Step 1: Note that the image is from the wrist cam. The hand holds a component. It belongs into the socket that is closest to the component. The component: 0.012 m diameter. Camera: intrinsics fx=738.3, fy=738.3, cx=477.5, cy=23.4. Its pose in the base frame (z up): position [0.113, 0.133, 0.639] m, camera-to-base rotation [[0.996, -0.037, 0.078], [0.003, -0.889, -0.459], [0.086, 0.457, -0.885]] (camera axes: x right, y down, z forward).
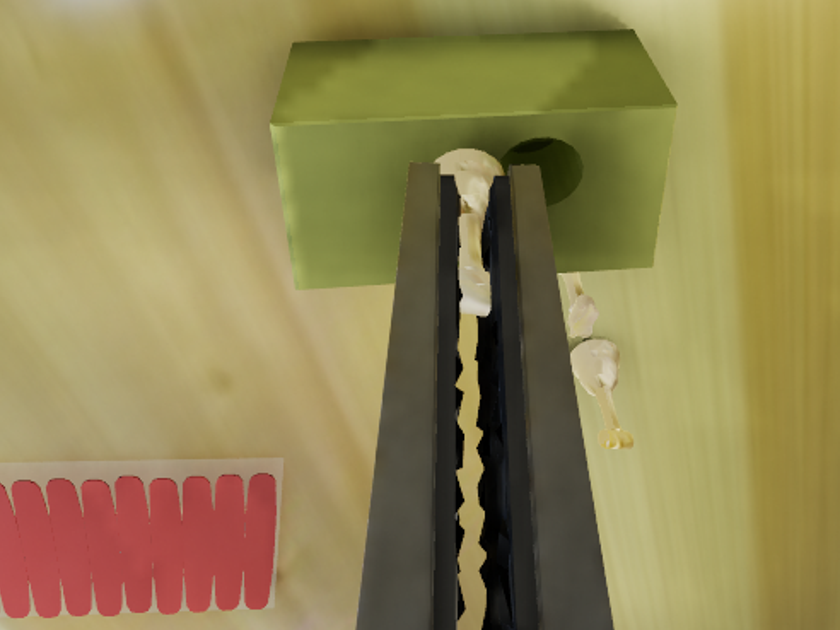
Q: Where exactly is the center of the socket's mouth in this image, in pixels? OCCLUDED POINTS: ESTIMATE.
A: (539, 173)
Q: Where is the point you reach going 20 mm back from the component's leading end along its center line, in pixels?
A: (471, 281)
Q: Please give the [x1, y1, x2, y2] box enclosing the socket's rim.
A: [495, 137, 583, 208]
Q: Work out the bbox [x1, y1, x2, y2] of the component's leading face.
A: [425, 148, 505, 213]
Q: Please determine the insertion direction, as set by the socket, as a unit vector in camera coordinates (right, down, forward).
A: [-0.09, -0.46, 0.89]
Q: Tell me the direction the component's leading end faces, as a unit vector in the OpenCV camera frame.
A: [-0.05, -0.43, 0.90]
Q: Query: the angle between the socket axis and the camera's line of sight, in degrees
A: 40°
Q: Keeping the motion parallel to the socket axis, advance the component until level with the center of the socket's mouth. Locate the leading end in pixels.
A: (463, 164)
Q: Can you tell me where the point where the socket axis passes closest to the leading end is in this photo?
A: (543, 190)
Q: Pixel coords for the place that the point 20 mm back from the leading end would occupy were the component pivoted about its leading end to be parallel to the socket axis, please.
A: (476, 283)
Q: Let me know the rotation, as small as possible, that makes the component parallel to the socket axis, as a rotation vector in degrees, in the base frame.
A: [2, 2, 0]
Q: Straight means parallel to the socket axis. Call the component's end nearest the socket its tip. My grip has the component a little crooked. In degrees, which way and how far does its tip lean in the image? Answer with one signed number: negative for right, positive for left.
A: -2°
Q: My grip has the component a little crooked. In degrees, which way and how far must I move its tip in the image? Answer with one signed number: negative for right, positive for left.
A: 2°
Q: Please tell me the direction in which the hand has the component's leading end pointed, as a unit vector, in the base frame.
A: [0.03, -0.03, -1.00]
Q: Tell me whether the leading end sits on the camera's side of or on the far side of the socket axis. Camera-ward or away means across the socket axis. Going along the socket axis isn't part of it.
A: Camera's side
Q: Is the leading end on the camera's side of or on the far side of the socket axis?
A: Camera's side
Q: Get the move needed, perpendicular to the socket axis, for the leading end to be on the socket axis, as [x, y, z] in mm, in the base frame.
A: [12.0, -2.6, 0.0]
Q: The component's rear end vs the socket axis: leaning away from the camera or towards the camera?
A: Towards
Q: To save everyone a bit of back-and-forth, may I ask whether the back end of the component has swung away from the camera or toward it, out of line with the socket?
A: Toward
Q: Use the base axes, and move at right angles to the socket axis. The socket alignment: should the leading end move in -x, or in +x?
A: +x
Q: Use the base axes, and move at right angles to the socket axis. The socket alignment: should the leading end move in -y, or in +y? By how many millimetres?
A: -y, 2.6 mm
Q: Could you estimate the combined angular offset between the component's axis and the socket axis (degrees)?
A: 2°
